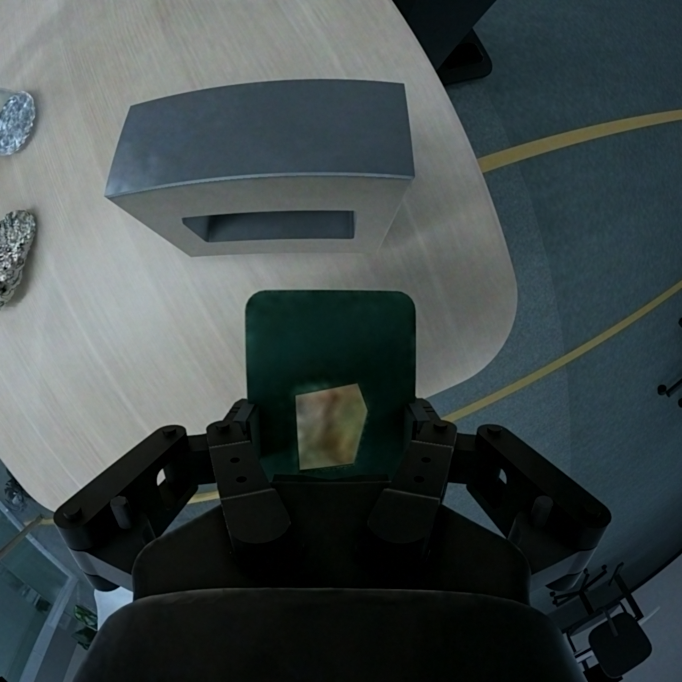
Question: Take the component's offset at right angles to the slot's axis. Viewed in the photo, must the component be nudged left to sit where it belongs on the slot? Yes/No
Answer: Yes

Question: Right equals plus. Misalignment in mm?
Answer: 26.8 mm

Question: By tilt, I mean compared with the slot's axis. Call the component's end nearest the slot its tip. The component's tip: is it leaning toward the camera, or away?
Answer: toward
